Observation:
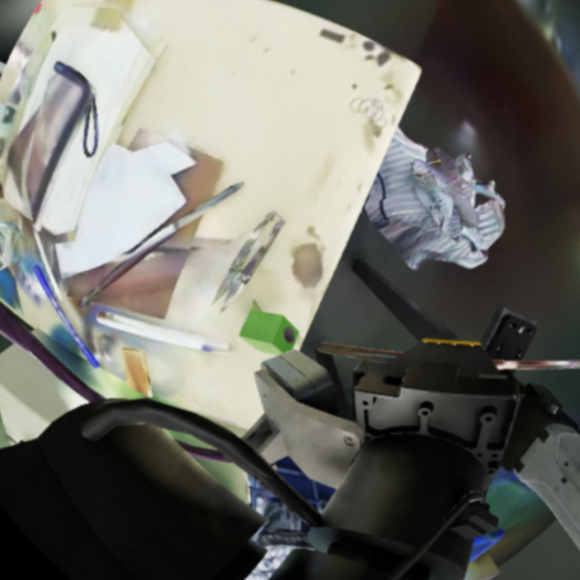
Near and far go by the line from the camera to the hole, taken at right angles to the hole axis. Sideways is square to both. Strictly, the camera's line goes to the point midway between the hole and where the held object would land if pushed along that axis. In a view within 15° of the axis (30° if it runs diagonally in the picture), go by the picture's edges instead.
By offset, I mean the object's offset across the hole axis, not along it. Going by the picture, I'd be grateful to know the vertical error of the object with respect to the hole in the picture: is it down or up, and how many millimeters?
Down, 5.2 mm
